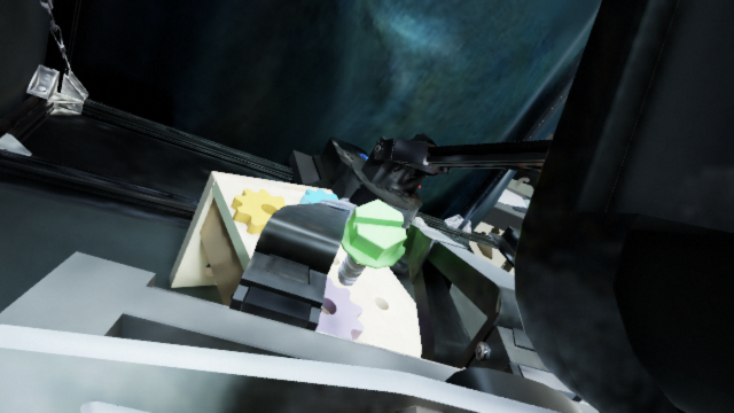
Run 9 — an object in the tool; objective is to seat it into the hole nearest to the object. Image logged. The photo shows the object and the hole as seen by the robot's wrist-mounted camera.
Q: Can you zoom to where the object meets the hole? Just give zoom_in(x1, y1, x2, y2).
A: zoom_in(290, 210, 430, 350)
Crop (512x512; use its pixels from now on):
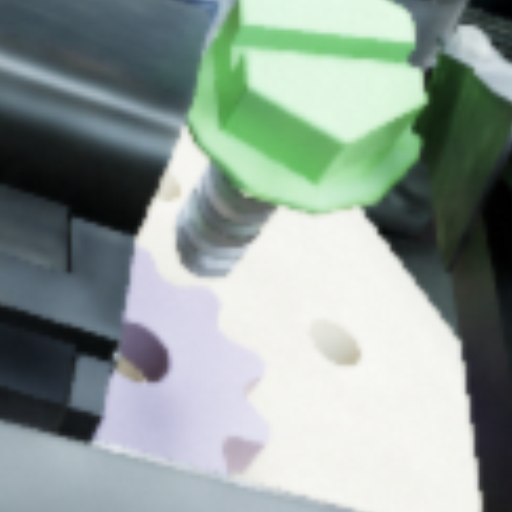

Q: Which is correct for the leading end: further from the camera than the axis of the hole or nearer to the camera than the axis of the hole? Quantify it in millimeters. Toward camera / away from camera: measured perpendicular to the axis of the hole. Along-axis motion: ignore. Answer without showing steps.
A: Nearer, 0.4 mm

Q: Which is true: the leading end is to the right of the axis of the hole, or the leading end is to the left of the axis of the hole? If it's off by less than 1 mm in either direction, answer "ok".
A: ok

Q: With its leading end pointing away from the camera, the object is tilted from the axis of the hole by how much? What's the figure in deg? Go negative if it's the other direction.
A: 26

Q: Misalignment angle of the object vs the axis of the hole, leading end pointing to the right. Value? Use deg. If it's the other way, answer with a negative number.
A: 0

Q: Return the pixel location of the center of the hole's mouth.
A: (135, 350)

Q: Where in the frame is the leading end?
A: (206, 248)

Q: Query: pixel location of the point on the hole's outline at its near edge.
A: (120, 373)

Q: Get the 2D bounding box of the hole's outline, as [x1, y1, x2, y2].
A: [100, 319, 170, 382]

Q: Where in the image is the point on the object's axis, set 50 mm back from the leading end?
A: (312, 88)

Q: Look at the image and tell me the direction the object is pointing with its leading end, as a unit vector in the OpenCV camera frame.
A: [-0.32, 0.57, 0.75]

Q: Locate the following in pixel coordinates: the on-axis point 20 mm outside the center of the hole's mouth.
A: (189, 269)

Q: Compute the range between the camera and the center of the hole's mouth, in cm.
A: 22.9 cm

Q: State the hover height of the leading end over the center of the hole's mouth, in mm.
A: 25.5 mm

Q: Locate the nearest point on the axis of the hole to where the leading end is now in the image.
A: (205, 245)

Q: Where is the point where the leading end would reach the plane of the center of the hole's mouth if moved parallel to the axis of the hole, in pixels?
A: (136, 353)
